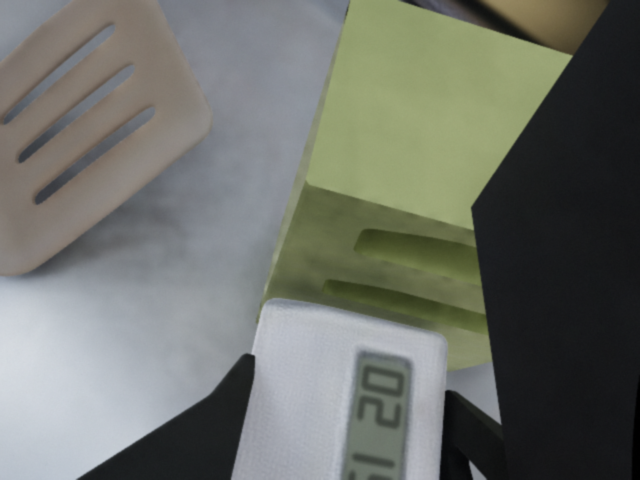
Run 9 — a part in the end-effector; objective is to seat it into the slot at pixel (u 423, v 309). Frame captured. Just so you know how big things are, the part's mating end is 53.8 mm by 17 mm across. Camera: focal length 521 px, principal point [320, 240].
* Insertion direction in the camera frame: [0.21, -0.91, 0.37]
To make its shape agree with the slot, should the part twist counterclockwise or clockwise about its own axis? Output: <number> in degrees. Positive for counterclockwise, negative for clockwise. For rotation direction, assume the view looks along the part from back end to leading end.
0
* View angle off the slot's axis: 74°
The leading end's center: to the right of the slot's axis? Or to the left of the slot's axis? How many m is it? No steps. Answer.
Left, 0.018 m
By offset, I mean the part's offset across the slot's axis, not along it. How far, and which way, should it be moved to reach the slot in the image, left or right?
18 mm right
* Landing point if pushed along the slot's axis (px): [357, 308]
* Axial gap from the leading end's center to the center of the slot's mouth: 0.003 m
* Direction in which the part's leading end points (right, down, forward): [0.17, -0.88, 0.43]
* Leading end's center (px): [355, 319]
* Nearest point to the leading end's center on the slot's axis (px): [422, 321]
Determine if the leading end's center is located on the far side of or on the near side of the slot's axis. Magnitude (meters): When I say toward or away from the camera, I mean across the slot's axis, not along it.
Far side, 0.011 m
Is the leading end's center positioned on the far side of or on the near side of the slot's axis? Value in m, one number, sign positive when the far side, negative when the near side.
0.011
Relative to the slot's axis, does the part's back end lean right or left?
Right
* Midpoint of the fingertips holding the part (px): [344, 391]
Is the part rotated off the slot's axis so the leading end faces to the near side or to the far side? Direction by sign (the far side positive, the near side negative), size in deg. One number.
4
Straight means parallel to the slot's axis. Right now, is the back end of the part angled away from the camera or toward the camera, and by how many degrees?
Toward the camera, 4 degrees
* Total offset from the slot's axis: 0.021 m
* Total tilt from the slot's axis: 5°
